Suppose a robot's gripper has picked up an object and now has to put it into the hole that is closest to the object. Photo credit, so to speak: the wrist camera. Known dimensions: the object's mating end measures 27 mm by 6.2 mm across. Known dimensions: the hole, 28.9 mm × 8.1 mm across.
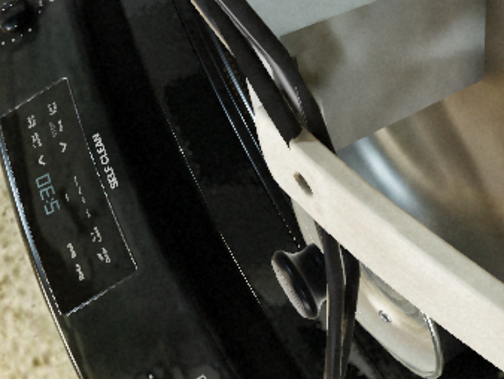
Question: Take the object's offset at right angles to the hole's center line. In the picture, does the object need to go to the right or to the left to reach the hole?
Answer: It needs to go to the right.
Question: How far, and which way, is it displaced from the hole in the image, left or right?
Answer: 15.0 mm left
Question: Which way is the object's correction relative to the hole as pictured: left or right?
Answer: Right
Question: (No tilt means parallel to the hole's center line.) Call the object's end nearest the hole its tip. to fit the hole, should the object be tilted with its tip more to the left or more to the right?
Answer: right
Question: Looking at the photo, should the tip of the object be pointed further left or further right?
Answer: It should be pointed further right.
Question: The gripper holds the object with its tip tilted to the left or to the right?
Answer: The tip is tilted to the left.
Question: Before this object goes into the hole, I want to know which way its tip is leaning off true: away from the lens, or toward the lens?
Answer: Toward the lens
